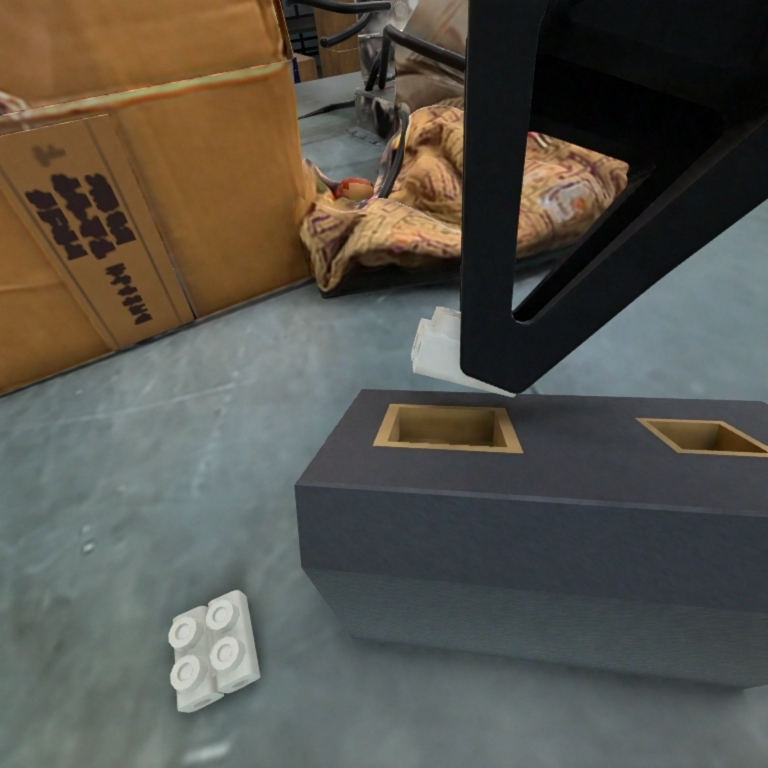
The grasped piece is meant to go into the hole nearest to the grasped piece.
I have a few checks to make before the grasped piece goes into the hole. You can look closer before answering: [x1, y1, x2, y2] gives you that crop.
[330, 240, 580, 490]
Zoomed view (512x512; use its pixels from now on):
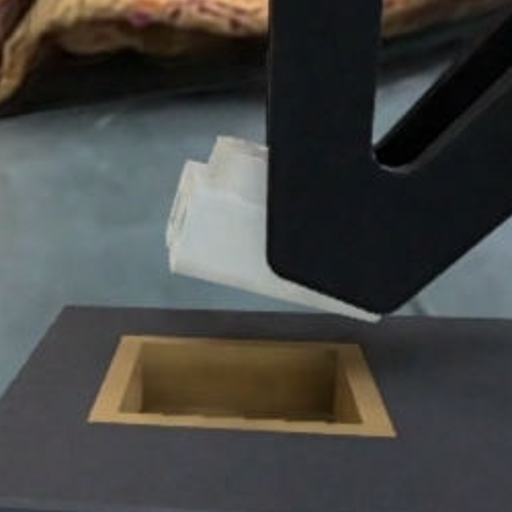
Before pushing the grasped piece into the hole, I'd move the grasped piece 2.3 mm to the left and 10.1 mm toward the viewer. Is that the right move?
Not yet. Tilt the grasped piece's tail end 15 degrees to the left, pivoting on its leading end. Roll it 7 degrees clockwise, as seen from its tail end. Then make that move, and slide it straight in.
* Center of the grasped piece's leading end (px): (261, 276)
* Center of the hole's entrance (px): (238, 378)
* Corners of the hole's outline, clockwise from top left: (141, 342), (338, 349), (363, 424), (117, 412)
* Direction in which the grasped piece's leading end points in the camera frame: [-0.24, 0.92, 0.30]
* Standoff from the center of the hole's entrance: 9.5 mm
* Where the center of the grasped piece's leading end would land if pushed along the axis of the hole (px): (258, 349)
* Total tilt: 15 degrees
